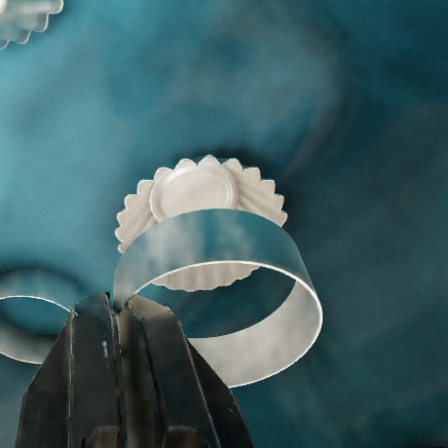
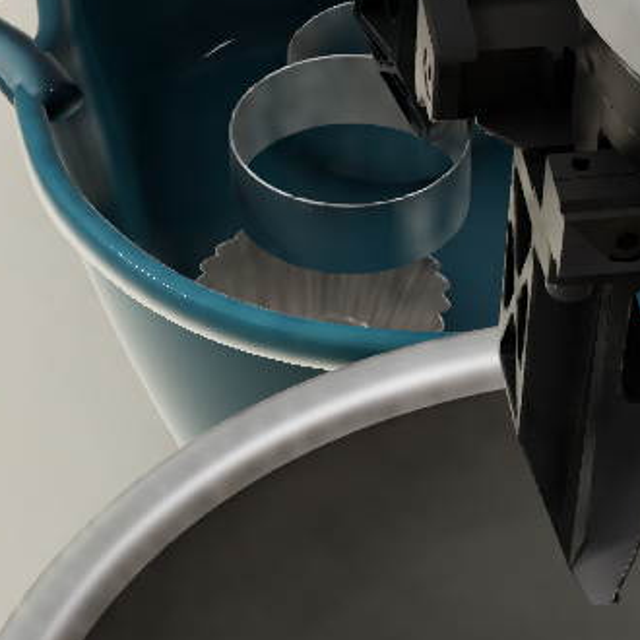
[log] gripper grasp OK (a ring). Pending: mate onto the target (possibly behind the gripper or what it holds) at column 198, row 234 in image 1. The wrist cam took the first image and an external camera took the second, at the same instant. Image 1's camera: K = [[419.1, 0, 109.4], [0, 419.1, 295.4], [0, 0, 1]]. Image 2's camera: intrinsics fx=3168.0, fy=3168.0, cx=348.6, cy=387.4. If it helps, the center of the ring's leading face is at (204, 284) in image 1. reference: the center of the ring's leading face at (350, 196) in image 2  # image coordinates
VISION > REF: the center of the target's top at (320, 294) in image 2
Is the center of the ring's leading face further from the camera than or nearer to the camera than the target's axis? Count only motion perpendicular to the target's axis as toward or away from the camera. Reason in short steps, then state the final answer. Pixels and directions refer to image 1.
Image 1: leading end at (204, 284), target at (198, 234)
Image 2: leading end at (350, 196), target at (320, 294)
Let g be the gap along the axis, d the offset away from image 1's camera, and s the offset to the right in image 1
s ≈ -0.3 mm
In image 1 it looks 12.9 mm out along the axis: 0.63 g + 0.78 d = 12.9
In image 2 it looks 6.0 mm across the axis (right is positive): -0.77 d - 0.63 s = 6.0
Solving: g = 29.8 mm, d = -7.5 mm
Answer: nearer
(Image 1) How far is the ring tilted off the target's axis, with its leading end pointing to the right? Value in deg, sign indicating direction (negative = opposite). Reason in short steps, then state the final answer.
Leading end at (204, 284)
10 mm back along its center line: (209, 312)
If it were straight, that would be at (208, 312)
The difference has a component of 0.7 px to the right
At about 4.19 px/mm, that's 0.7 / 4.19 = 0.2 mm
Its rear end leans asin(0.2 / 10) = 1° that way, so its leading end points to the left
Answer: -1
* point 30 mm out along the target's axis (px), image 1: (208, 303)
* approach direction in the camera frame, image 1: [0.06, -0.73, 0.68]
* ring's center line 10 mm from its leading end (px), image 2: (350, 157)
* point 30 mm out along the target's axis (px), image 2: (320, 180)
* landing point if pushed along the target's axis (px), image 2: (349, 308)
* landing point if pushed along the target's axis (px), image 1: (195, 216)
